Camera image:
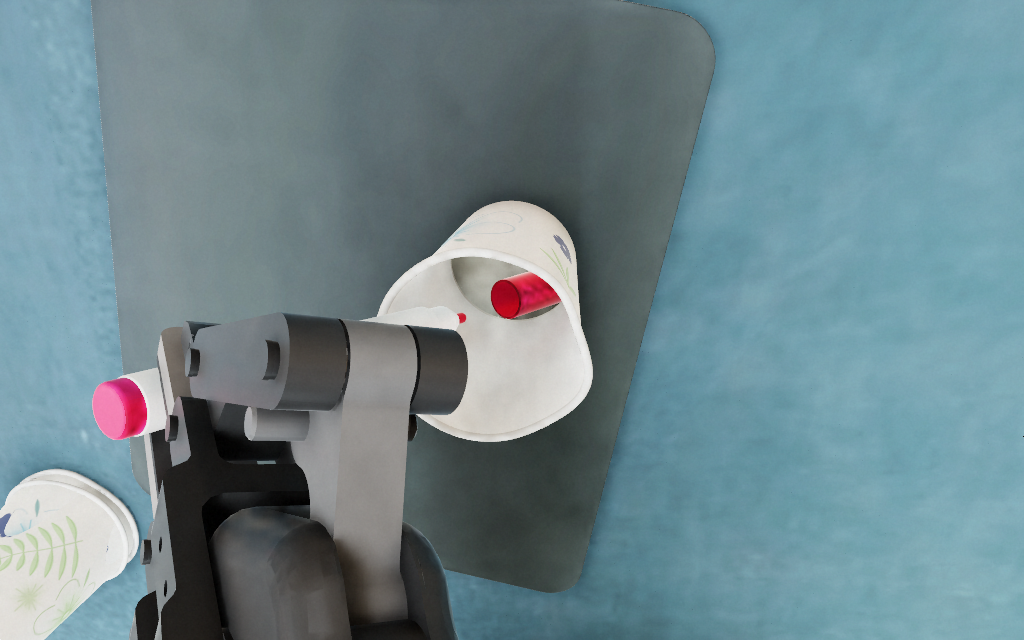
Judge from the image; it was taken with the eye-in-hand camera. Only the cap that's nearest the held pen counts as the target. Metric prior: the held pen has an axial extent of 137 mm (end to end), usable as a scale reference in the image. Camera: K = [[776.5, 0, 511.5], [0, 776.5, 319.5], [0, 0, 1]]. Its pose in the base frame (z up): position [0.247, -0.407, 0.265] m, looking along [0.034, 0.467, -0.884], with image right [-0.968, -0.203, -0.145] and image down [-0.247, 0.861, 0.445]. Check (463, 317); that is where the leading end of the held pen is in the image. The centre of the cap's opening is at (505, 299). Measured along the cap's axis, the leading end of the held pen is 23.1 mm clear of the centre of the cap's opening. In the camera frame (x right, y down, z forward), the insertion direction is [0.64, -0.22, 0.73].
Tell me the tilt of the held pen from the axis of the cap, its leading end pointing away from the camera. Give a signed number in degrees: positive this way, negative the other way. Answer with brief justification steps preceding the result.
If it were straight, the held pen would be seen about 46° from end-on
It's seen about 36° from end-on
Its rear end leans 46 - 36 = 10° closer to the camera, so its leading end points farther from the camera
Answer: 10
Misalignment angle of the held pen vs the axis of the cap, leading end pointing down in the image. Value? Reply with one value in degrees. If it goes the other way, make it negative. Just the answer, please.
2
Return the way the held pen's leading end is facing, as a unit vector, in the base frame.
[-0.43, 0.16, -0.89]
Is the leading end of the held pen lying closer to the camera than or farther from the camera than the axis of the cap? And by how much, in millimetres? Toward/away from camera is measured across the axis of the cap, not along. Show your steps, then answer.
Leading end at (463, 317), cap at (505, 299)
Gap along the axis ≈ 23.1 mm
Pushed straight in, it lands at (504, 304)
Its miss has a component of 2.1 px farther from the camera
Scale that way ≈ 1.9 px/mm
Offset = 2.1 / 1.9 = 1.1 mm
Answer: farther, 1.1 mm
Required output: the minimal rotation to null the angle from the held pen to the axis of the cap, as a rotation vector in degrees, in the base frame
[-7, 7, 5]
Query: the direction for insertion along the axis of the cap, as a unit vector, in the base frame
[-0.54, 0.02, -0.84]
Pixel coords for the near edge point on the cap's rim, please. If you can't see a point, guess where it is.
(517, 295)
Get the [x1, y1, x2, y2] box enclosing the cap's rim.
[492, 282, 518, 316]
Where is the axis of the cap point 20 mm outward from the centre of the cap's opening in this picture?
(470, 310)
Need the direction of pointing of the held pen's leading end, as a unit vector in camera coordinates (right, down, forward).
[0.51, -0.15, 0.85]
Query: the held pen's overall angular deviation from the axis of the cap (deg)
11 deg
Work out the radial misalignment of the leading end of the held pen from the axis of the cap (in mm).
2.0 mm
